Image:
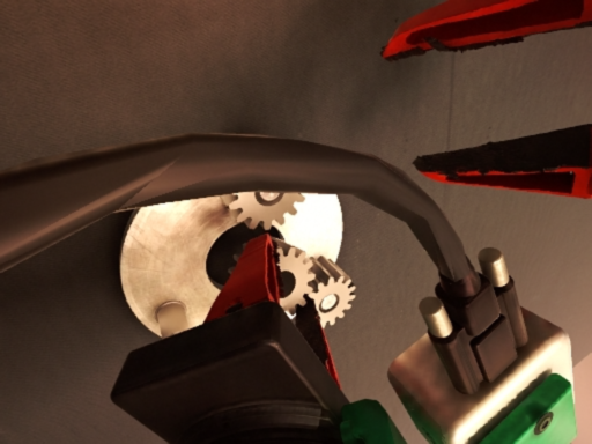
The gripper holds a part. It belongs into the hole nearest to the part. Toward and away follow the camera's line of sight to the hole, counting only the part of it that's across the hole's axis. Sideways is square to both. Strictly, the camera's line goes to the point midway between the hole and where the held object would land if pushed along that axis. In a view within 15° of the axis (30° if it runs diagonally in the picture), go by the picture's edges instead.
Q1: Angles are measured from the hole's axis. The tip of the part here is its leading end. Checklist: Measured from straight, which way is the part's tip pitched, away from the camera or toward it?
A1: The tip is pitched 9° away from the camera.

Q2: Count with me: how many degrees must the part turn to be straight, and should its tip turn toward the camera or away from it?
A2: 9 degrees, toward the camera.

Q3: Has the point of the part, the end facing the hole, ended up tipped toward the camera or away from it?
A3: Away from it

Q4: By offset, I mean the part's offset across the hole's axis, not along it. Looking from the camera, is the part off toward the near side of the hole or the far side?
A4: Far side

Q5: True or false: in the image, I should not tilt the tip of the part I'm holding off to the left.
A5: True

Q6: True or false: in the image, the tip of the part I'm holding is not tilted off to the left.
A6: False

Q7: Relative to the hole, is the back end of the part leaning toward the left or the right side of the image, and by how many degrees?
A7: Toward the right side, 11 degrees

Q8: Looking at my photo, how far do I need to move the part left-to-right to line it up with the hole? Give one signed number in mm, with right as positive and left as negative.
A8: -2.9 mm

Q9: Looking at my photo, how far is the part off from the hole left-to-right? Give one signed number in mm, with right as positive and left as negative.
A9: +2.9 mm
